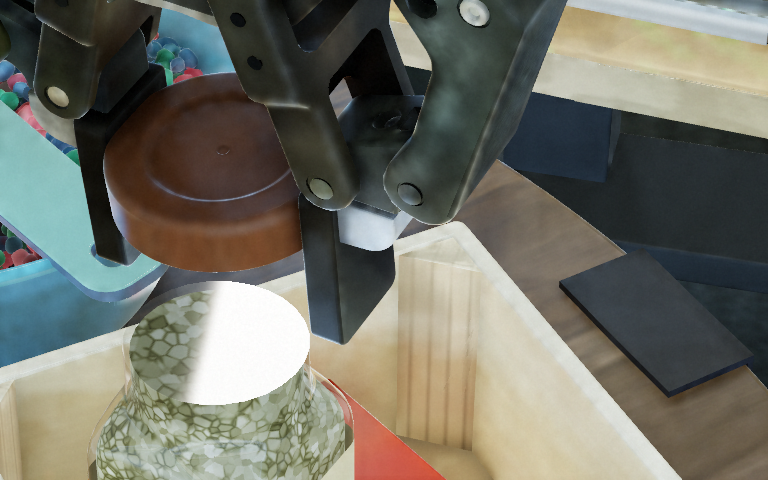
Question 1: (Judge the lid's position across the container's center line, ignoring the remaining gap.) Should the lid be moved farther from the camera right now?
No
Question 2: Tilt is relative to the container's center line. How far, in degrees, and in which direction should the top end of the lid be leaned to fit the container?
5° to the right
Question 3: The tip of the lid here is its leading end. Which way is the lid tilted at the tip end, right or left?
Right
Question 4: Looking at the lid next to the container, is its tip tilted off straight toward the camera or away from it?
Its tip is tilted off away from the camera.
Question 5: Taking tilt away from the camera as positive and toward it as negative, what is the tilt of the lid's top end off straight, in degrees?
-3°
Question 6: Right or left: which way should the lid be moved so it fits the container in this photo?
left
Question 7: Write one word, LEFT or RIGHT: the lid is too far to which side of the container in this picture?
RIGHT
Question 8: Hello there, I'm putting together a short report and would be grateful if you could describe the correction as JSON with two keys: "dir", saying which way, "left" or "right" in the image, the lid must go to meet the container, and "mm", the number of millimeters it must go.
{"dir": "left", "mm": 4}
